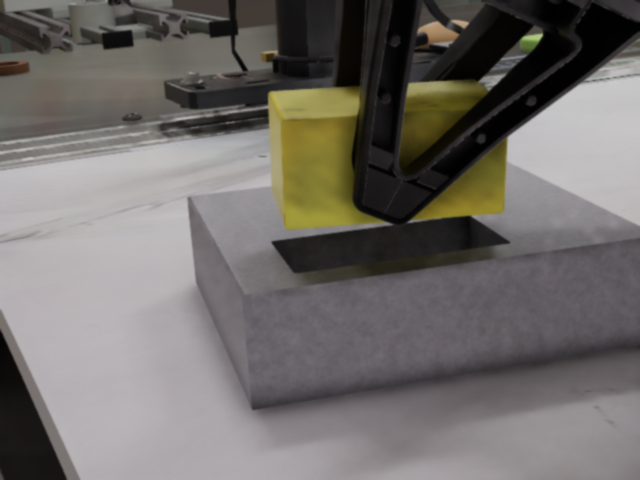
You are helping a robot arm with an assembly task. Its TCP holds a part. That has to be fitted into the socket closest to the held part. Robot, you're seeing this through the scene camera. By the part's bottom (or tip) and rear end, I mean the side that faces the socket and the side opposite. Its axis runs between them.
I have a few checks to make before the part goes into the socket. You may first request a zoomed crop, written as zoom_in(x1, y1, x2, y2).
zoom_in(170, 20, 560, 410)
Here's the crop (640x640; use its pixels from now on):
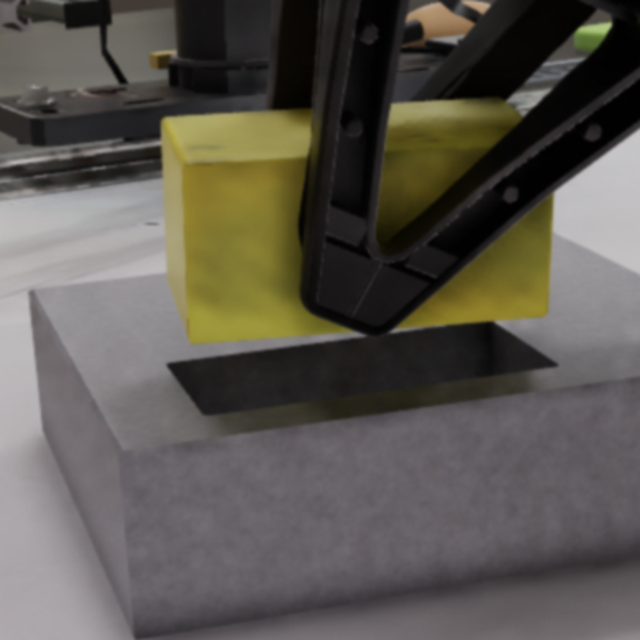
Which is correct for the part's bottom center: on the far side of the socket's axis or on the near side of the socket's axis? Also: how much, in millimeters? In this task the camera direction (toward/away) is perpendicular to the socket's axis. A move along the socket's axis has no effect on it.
2.4 mm to the far side
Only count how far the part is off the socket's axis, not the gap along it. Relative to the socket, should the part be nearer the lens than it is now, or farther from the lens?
Nearer
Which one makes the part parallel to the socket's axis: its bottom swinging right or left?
Right
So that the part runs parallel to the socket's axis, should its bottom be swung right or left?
Right
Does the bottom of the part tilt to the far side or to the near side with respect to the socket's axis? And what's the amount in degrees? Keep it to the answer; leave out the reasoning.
5.5° to the far side
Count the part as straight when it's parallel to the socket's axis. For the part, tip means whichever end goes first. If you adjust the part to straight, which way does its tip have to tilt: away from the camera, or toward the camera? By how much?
Toward the camera, 5.5 degrees
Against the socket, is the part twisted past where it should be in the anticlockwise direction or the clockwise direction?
clockwise
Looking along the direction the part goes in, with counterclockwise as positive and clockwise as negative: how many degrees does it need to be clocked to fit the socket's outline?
5.0°
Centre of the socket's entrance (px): [357, 364]
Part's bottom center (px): [351, 300]
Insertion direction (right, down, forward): [0.07, 0.96, 0.29]
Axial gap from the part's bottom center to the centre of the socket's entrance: 10.3 mm
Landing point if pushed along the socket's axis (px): [354, 360]
